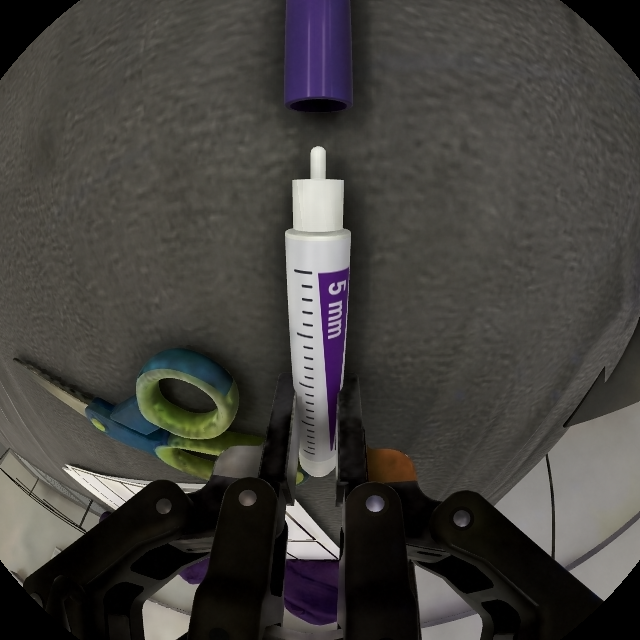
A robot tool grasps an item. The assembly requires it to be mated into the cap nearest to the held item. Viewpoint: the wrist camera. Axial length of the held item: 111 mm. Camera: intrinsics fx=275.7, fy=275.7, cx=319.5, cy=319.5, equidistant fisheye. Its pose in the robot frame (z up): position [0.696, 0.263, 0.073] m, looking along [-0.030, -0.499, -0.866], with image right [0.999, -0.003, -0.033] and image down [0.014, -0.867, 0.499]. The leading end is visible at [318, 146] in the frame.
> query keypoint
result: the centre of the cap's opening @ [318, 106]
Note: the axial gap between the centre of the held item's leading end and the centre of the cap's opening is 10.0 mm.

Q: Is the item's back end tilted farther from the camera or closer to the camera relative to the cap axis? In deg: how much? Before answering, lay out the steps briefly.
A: If it were straight, the item would be seen about 84° from end-on
It's seen about 82° from end-on
Its back end leans 84 - 82 = 2° closer to the camera, so its leading end points farther from the camera
=> 2° closer

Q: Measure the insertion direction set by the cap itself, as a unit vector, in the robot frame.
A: [0.00, 1.00, 0.00]

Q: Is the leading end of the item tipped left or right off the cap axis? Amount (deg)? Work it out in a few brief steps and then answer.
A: Leading end at [318, 146]
50 mm back along its center line: [318, 343]
If it were straight, that would be at [319, 339]
The difference has a component of 1.0 px left
At about 3.62 px/mm, that's 1.0 / 3.62 = 0.3 mm
Its back end leans asin(0.3 / 50) = 0° that way
=> 0°

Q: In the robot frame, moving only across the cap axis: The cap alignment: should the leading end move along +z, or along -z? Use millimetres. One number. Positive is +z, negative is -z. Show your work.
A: Move right ≈ 0.1 mm, along [1.00, 0.00, -0.04]
Move farther from the camera ≈ 1.5 mm, along [-0.04, 0.00, -1.00]
z: 0.1 × -0.04 + 1.5 × -1.0 = -1.5 mm
=> -1.5

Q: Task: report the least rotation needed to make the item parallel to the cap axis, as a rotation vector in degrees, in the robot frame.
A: [2, 0, 0]
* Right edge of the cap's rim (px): [347, 106]
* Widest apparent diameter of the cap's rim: 57 px
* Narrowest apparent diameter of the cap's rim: 13 px
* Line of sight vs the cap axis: 76°
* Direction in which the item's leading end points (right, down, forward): [0.00, -0.88, -0.47]
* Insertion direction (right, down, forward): [0.00, -0.87, -0.50]
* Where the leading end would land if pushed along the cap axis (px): [318, 104]
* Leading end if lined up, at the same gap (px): [318, 146]
